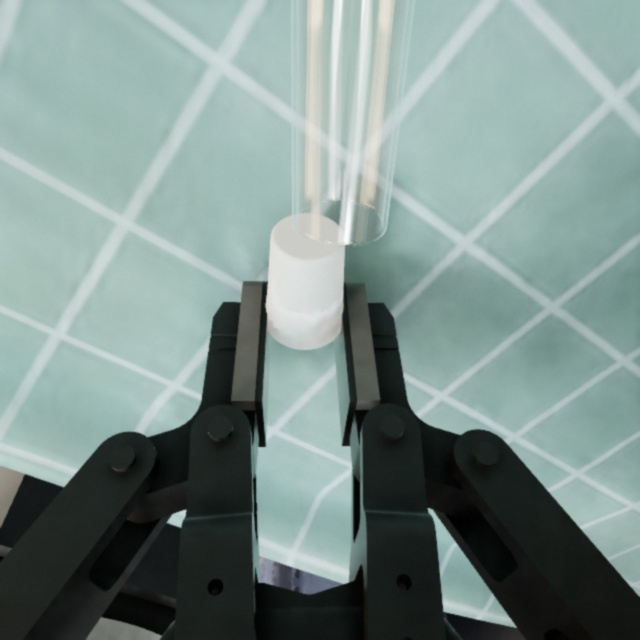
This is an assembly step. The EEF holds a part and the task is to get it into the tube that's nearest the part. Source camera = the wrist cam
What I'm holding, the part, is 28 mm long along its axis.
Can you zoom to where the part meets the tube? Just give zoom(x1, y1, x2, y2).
zoom(170, 140, 450, 420)
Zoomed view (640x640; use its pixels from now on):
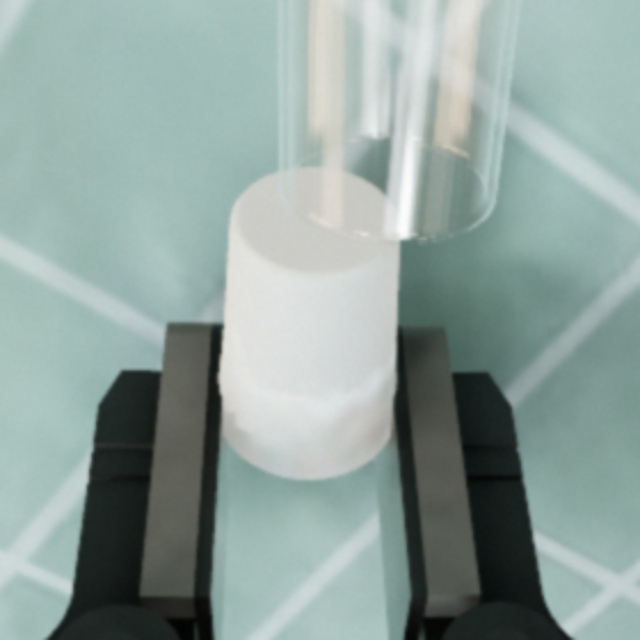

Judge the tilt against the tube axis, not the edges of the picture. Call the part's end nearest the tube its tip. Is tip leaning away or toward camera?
toward

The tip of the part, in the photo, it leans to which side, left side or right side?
right

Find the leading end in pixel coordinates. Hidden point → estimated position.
(315, 217)

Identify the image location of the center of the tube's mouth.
(387, 189)

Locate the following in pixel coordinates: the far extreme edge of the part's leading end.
(319, 163)

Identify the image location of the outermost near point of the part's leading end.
(311, 278)

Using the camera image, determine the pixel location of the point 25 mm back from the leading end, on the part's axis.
(307, 392)

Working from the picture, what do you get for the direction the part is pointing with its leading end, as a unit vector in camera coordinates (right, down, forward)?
[0.05, -0.64, -0.77]

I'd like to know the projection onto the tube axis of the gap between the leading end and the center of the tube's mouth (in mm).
3.1 mm

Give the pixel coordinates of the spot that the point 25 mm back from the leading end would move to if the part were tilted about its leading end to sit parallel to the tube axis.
(312, 424)

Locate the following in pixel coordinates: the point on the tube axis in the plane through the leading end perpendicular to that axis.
(385, 219)

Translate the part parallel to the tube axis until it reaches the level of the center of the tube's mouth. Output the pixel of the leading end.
(316, 188)
